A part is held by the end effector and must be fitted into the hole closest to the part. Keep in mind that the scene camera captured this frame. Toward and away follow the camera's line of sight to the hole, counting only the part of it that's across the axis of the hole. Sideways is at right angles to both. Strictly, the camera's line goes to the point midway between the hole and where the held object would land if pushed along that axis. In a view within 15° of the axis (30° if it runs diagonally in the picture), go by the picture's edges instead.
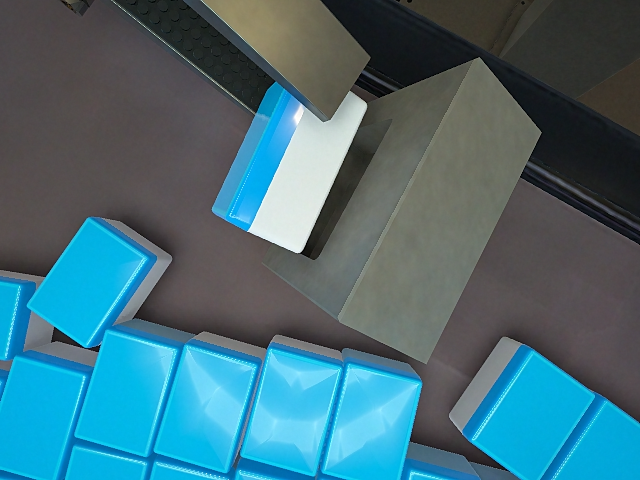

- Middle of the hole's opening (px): (329, 187)
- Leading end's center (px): (313, 179)
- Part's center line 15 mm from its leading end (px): (276, 158)
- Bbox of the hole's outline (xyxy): [278, 117, 394, 261]
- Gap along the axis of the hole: 7.4 mm
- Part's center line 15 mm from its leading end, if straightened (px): (278, 155)
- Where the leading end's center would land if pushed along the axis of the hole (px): (329, 190)
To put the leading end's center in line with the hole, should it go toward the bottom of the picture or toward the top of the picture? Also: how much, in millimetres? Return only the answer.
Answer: 0.9 mm up
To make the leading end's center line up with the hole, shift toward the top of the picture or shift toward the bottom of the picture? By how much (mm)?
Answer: 0.9 mm up
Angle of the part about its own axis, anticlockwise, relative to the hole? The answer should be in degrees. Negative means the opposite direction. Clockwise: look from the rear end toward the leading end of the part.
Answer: -0.4
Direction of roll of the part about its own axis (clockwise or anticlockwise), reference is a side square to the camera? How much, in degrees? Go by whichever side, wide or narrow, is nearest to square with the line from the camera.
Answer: 11.8° anticlockwise
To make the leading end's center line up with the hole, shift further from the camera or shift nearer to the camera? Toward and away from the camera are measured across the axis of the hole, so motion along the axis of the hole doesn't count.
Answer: Further
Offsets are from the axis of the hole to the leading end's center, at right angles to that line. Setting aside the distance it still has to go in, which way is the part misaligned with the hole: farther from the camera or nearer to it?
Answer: Nearer
